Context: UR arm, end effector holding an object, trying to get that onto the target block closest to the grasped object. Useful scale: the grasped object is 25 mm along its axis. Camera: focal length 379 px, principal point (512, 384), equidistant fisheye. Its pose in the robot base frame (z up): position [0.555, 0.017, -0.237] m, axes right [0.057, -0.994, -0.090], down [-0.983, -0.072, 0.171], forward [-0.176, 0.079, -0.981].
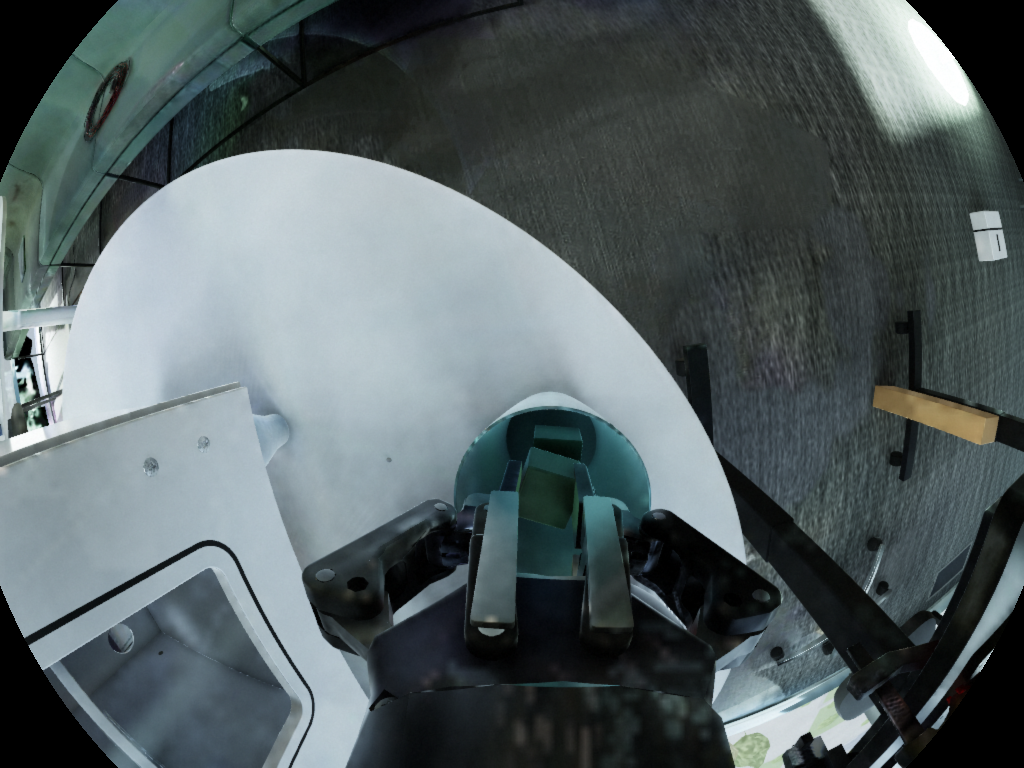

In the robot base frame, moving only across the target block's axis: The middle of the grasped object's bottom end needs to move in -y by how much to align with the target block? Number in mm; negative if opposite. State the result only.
4.3

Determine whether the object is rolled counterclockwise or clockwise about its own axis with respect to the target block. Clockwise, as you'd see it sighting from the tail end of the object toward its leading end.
clockwise

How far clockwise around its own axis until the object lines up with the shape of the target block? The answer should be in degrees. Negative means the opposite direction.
-13.7

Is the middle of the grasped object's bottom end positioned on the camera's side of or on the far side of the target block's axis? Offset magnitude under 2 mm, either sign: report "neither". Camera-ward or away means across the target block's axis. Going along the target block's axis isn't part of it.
far side

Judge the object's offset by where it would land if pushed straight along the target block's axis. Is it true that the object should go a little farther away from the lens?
No

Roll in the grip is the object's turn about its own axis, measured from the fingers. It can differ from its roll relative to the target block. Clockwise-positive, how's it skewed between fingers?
+14.3°

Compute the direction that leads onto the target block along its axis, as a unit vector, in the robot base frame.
[0.00, 0.00, -1.00]

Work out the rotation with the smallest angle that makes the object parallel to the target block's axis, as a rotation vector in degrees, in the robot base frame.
[0, 1, 0]

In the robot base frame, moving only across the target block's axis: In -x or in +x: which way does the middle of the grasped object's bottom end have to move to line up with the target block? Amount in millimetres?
+x, 3.0 mm

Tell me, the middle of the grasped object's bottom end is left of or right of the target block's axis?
left

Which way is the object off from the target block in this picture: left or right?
left

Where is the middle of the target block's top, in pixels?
(556, 462)

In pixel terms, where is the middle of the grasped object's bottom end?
(547, 476)

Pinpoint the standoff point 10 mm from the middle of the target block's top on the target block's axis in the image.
(556, 470)

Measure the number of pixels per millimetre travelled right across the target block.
1.9

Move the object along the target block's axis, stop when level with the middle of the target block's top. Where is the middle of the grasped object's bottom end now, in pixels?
(547, 467)

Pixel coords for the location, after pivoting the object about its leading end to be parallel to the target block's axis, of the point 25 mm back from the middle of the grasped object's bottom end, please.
(547, 499)
